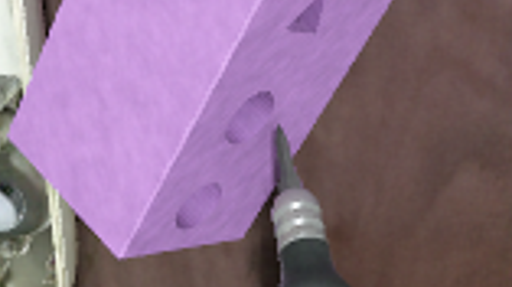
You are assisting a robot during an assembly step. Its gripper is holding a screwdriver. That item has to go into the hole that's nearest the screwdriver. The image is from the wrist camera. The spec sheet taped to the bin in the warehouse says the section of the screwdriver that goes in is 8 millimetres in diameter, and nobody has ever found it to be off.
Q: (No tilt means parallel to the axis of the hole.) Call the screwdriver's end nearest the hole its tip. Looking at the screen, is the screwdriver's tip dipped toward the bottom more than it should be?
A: No
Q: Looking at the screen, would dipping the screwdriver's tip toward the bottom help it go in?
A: Yes
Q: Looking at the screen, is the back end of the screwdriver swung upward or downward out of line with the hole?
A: downward
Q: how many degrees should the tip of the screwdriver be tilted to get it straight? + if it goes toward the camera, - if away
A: +19°
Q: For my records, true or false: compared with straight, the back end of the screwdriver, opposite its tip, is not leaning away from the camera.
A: True
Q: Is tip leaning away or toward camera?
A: away
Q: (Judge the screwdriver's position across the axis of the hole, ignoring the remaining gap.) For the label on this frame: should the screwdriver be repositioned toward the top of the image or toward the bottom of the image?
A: Bottom
